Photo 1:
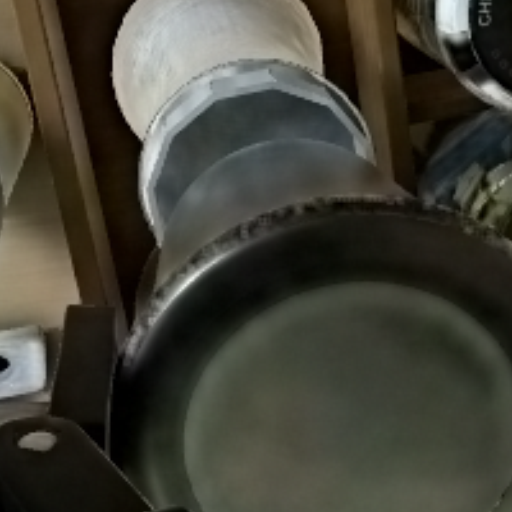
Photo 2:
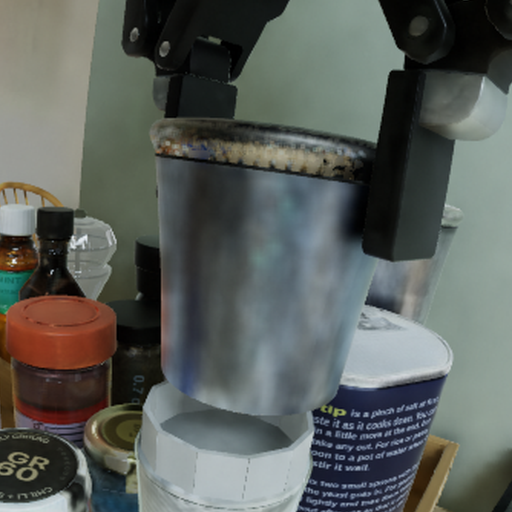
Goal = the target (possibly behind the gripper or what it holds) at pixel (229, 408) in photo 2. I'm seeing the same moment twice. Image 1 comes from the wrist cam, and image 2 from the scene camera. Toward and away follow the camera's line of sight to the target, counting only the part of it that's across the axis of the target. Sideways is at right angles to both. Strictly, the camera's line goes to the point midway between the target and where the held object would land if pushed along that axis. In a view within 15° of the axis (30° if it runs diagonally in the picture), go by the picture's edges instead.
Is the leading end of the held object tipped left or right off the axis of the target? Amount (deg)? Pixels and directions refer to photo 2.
0°
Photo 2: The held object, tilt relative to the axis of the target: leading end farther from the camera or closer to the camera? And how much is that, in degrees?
Closer, 1°
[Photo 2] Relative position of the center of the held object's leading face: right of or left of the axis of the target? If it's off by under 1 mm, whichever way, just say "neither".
Right
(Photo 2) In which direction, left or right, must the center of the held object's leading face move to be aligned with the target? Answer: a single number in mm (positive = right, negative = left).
-3.9
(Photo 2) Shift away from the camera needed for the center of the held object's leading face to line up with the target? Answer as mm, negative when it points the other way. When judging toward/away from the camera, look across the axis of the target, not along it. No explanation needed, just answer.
-11.3
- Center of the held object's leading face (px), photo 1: (288, 262)
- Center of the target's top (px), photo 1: (263, 196)
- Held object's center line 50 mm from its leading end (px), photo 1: (336, 391)
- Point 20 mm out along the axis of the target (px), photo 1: (276, 230)
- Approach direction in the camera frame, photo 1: [-0.01, -0.30, 0.95]
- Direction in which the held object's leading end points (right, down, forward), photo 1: [-0.02, -0.32, 0.95]
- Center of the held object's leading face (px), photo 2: (250, 372)
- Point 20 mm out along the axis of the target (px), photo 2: (239, 336)
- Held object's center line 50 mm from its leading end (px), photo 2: (277, 185)
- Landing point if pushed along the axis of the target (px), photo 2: (247, 390)
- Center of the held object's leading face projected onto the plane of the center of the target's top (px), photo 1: (284, 252)
